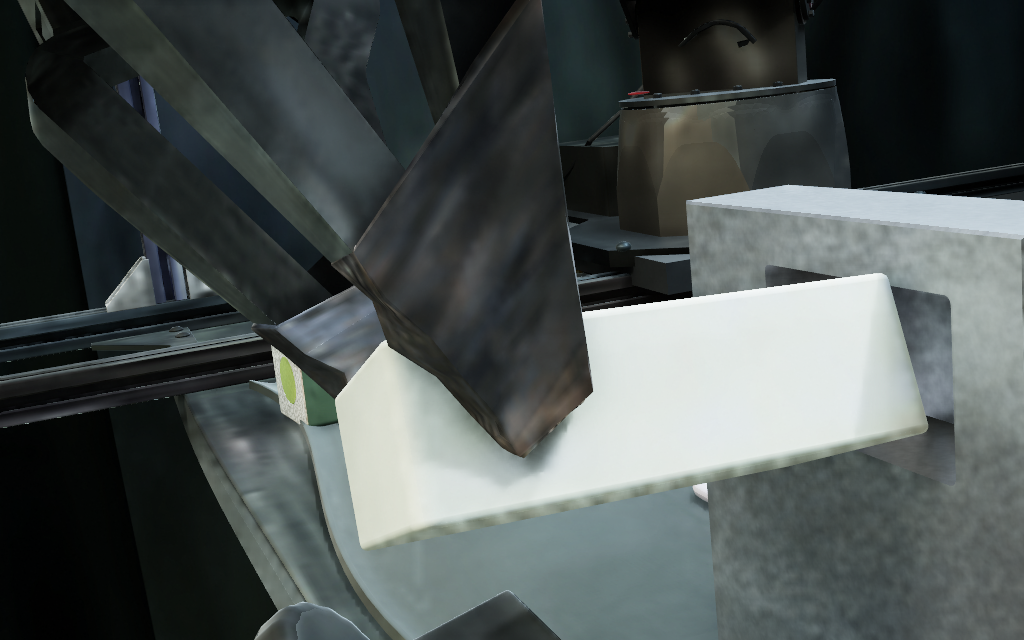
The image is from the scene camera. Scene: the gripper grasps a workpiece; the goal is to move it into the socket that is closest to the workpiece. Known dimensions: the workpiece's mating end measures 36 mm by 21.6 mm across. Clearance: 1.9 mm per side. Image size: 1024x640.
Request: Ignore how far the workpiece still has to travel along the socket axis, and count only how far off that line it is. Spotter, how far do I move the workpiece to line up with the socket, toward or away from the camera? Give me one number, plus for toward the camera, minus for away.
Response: +2 mm
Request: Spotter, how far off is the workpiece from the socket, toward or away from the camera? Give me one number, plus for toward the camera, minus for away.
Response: -2 mm
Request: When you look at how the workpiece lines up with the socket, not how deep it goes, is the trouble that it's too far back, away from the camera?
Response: Yes
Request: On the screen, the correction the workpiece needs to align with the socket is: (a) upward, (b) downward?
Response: (a) upward
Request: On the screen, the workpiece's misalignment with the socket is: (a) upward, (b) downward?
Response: (b) downward
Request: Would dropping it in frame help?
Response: No
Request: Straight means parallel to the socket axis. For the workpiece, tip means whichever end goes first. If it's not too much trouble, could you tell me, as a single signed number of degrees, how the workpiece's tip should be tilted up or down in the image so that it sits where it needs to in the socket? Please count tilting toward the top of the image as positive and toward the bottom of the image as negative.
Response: +3°
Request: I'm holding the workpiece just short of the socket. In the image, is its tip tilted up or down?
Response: Down
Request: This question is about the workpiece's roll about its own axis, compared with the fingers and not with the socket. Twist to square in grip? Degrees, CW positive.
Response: +8°
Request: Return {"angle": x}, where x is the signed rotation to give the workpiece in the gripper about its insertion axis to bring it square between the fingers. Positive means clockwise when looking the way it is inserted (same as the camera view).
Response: {"angle": 8}
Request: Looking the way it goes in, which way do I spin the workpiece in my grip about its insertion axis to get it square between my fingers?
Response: Clockwise
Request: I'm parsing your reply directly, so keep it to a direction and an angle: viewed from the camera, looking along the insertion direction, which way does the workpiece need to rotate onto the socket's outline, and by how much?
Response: clockwise 23°
